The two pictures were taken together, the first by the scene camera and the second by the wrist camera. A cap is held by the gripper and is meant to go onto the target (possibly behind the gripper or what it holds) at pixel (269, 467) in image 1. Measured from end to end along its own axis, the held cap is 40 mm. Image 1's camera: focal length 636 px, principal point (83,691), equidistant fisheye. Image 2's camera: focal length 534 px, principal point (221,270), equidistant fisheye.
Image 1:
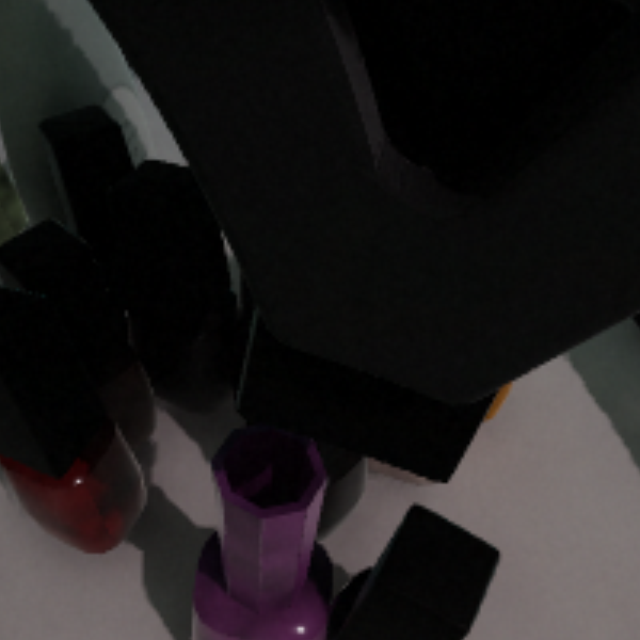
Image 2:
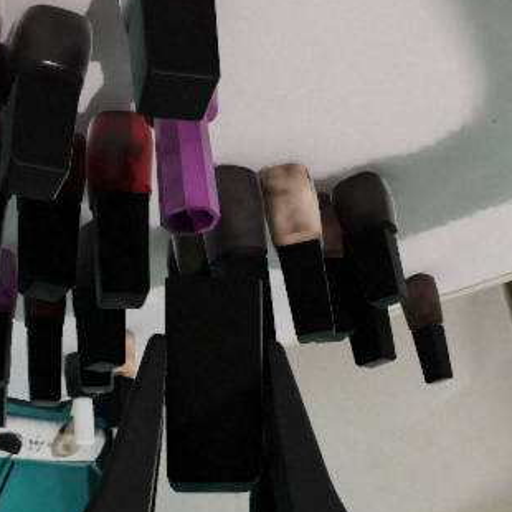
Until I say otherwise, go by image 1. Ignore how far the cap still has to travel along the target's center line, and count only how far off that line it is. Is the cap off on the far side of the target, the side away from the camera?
No

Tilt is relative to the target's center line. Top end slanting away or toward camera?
away

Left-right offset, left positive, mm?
-9 mm

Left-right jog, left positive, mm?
9 mm

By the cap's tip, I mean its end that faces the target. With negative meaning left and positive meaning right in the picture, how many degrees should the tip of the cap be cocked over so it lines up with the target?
7°

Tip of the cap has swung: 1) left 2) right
1

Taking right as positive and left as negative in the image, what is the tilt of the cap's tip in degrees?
-7°
